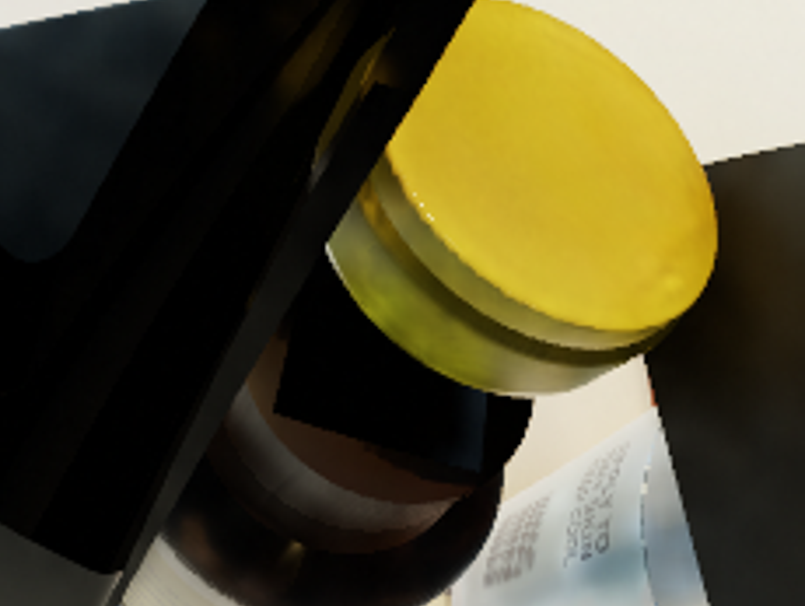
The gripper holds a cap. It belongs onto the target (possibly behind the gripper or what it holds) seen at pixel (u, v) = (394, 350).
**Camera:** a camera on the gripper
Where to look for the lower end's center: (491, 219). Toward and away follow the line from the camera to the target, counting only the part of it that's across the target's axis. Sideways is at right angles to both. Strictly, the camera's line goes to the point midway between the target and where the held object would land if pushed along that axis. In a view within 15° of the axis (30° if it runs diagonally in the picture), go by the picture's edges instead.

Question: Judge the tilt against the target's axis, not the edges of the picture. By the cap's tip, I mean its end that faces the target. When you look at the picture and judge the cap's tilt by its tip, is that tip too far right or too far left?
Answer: The tip is too far left.
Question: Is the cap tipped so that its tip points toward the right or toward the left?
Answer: Its tip points toward the left.
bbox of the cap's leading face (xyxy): [311, 71, 643, 397]
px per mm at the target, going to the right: 10.1
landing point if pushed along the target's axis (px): (462, 254)
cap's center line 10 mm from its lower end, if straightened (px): (537, 164)
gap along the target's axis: 7 mm
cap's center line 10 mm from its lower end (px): (542, 166)
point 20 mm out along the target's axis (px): (482, 249)
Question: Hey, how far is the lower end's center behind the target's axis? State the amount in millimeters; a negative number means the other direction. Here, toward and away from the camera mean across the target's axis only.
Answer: 16
